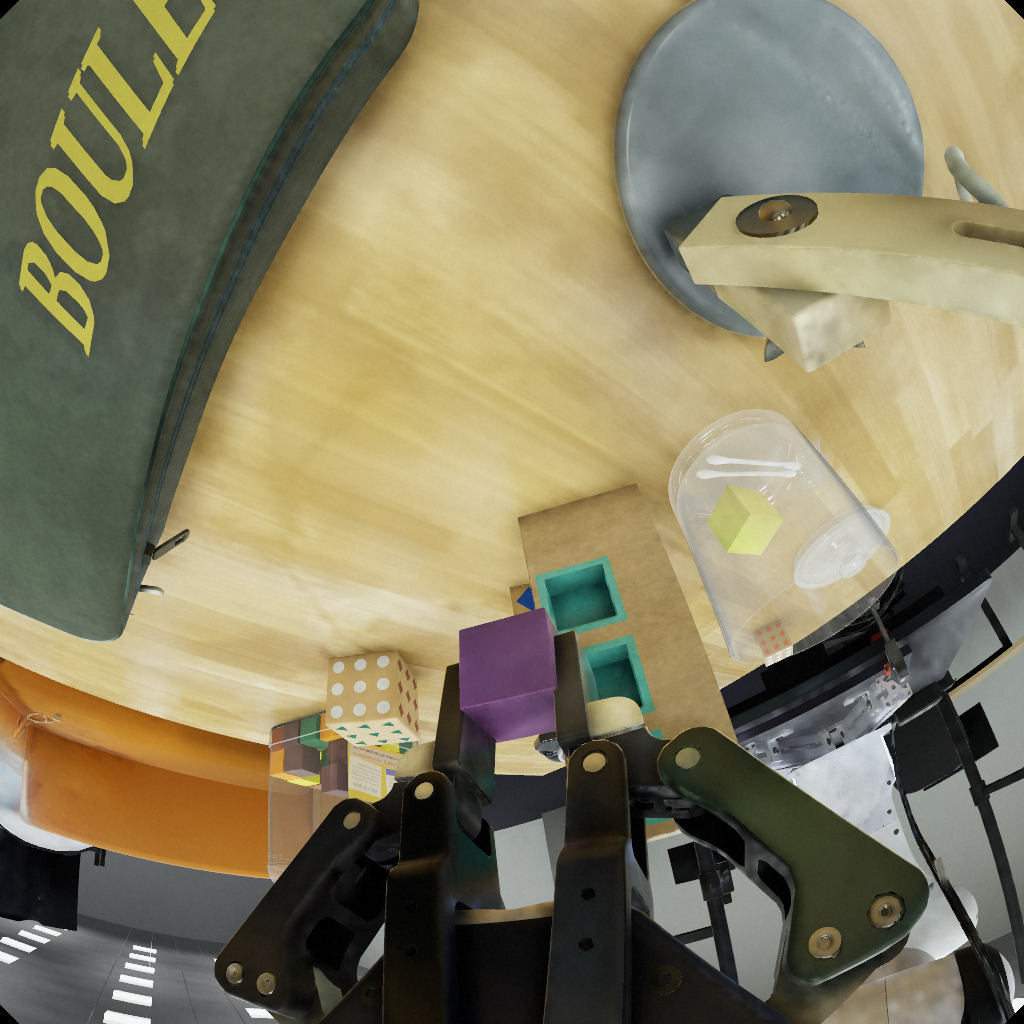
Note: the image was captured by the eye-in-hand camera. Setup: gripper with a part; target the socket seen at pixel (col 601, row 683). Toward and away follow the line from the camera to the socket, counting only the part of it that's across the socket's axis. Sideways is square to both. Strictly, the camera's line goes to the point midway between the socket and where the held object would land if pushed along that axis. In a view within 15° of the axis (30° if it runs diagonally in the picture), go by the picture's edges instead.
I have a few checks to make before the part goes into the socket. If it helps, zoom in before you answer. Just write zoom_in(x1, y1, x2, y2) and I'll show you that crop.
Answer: zoom_in(420, 580, 730, 890)
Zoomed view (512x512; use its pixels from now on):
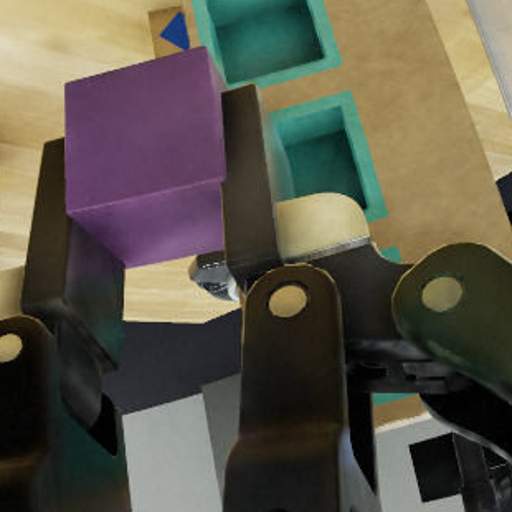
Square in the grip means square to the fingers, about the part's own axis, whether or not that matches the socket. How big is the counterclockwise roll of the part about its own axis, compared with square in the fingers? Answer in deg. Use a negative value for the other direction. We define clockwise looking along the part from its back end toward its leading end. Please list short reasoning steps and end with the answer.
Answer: Across its leading end, its midline runs from [121, 208] to [254, 177]
Square in the fingers, that would run from [121, 210] to [254, 175]
So it's rolled about 1° clockwise
So: -1
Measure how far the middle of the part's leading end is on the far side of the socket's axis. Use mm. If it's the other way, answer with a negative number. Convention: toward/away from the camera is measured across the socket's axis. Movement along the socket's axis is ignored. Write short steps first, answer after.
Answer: Leading end at [187, 194], socket at [299, 170]
Gap along the axis ≈ 48.0 mm
Pushed straight in, it lands at [234, 258]
Its miss has a component of 51.3 px to the near side
Scale that way ≈ 3.9 px/mm
Offset = 51.3 / 3.9 = 13.2 mm
So: -13.2
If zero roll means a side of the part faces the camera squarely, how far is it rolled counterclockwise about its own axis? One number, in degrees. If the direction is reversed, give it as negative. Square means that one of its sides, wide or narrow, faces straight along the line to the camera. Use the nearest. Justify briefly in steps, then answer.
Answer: Across its leading end, its midline runs from [121, 208] to [254, 177]
Square to the camera, that would run from [130, 233] to [243, 152]
So it's rolled about 26° clockwise
So: -26
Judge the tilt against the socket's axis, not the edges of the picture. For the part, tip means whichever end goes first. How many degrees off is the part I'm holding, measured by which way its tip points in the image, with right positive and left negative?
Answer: 2°
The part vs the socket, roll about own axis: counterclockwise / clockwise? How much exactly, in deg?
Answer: Clockwise, 2°
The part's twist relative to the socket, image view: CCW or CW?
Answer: CW
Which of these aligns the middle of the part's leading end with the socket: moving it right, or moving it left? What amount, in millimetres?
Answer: Right, 22.9 mm
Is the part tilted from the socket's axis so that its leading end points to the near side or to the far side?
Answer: Near side
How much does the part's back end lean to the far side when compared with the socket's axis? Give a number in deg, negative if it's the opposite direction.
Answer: 7
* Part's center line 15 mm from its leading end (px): [159, 157]
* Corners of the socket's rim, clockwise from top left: [232, 134], [341, 104], [371, 207], [254, 238]
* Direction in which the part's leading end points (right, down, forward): [0.34, 0.70, 0.63]
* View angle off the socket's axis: 21°
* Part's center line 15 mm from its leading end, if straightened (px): [166, 164]
